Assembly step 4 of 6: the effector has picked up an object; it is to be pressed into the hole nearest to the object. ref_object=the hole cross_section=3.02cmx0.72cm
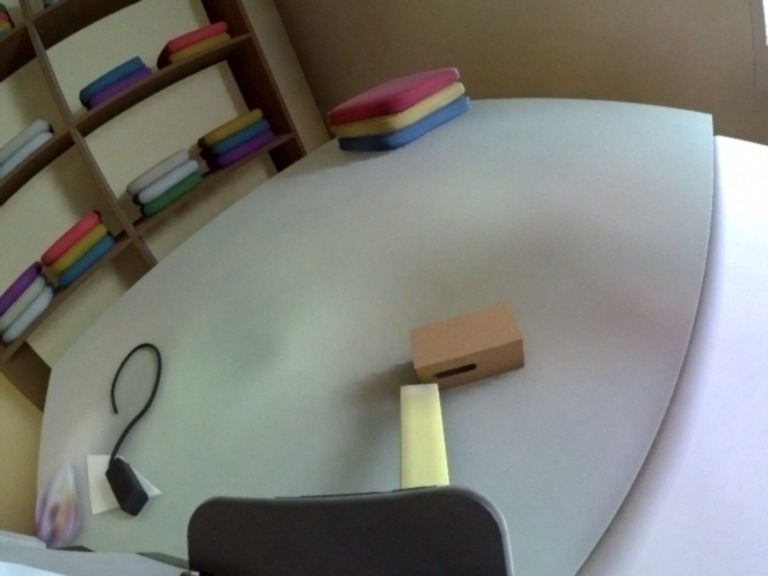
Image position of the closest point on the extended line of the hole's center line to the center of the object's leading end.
(456, 375)

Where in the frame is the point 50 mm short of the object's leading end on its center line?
(422, 441)

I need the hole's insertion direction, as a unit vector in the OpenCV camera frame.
[-0.03, -0.61, 0.79]

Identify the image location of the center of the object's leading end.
(418, 386)

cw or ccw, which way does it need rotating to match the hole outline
ccw

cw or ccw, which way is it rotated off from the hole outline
cw

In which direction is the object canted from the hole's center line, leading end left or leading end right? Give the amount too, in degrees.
right, 1.3°

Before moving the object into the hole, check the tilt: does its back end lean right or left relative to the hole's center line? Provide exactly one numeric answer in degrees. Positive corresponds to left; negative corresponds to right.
1.3

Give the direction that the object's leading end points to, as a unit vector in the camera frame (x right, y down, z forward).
[0.03, -0.44, 0.90]

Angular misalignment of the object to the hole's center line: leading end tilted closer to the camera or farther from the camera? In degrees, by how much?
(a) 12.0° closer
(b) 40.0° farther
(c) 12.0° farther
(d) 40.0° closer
c

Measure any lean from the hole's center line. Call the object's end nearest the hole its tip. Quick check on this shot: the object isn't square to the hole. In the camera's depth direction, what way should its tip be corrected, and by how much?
Toward the camera, 12.0°

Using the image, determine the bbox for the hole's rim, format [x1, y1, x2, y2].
[432, 362, 476, 379]

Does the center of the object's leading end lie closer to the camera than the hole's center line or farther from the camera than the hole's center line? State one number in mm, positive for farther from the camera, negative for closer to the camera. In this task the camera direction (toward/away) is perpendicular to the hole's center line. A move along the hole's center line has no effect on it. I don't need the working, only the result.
4.2

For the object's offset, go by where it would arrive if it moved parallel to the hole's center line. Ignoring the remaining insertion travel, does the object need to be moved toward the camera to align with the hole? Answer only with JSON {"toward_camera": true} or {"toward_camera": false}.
{"toward_camera": true}

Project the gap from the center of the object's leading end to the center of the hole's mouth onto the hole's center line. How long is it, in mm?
3.9 mm

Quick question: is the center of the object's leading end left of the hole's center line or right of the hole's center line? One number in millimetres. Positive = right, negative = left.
-26.6

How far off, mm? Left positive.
26.6 mm

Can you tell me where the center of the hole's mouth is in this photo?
(455, 371)
